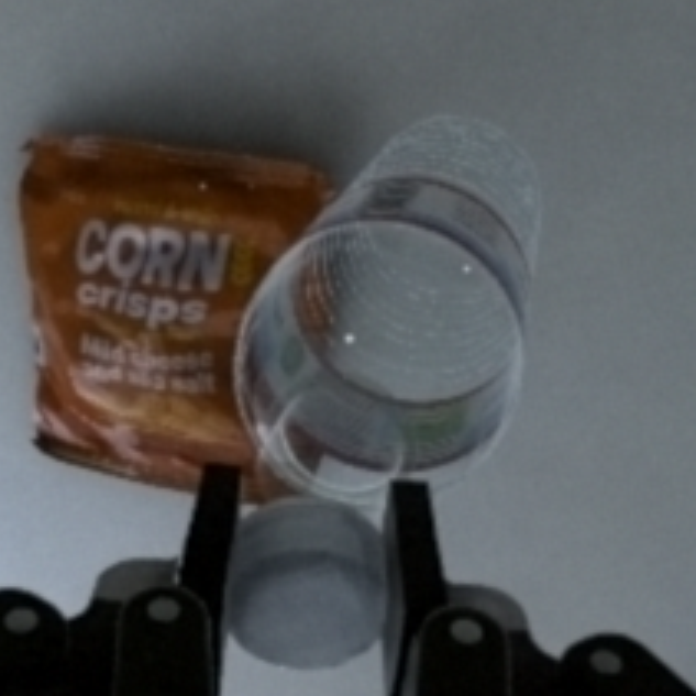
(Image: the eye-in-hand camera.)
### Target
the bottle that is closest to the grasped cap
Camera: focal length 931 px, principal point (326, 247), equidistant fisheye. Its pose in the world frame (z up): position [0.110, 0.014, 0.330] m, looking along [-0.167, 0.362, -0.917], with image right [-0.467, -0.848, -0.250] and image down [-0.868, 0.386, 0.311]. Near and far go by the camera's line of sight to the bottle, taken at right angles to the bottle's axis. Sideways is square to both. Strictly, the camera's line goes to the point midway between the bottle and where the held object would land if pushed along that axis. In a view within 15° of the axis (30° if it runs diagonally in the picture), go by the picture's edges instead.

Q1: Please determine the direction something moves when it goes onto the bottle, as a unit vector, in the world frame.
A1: [0.00, 0.00, -1.00]
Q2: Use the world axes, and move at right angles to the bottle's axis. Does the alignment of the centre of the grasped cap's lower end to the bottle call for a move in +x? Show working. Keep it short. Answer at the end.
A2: Move right ≈ -3.5 mm, along [-0.76, -0.65, 0.00]
Move away from the camera ≈ -10.2 mm, along [-0.65, 0.76, 0.00]
x: -3.5 × -0.76 + -10.2 × -0.65 = 9.3 mm
=> yes
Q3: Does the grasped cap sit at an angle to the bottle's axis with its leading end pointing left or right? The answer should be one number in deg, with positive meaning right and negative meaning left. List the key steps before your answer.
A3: Leading end at (305, 561)
10 mm back along its center line: (306, 598)
If it were straight, that would be at (289, 596)
The difference has a component of 15.4 px right
At about 6.0 px/mm, that's 15.4 / 6.0 = 2.6 mm
Its rear end leans asin(2.6 / 10) = 15° that way, so its leading end points left
=> -15
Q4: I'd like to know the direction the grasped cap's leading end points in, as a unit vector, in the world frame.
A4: [0.14, 0.23, -0.96]
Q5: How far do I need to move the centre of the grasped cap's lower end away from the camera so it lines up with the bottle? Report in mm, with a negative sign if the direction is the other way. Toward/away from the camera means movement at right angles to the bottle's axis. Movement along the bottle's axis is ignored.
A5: -10.2
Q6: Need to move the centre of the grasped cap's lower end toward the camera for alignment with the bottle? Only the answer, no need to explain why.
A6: yes
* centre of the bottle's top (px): (339, 444)
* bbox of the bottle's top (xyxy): [265, 374, 416, 508]
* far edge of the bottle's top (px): (313, 500)
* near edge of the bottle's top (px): (367, 382)
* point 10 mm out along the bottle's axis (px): (326, 471)
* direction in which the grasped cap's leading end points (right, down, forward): [-0.02, -0.33, 0.94]
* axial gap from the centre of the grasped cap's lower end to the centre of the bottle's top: 23.4 mm
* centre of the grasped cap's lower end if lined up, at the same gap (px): (306, 512)
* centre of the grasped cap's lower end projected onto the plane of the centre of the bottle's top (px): (337, 491)
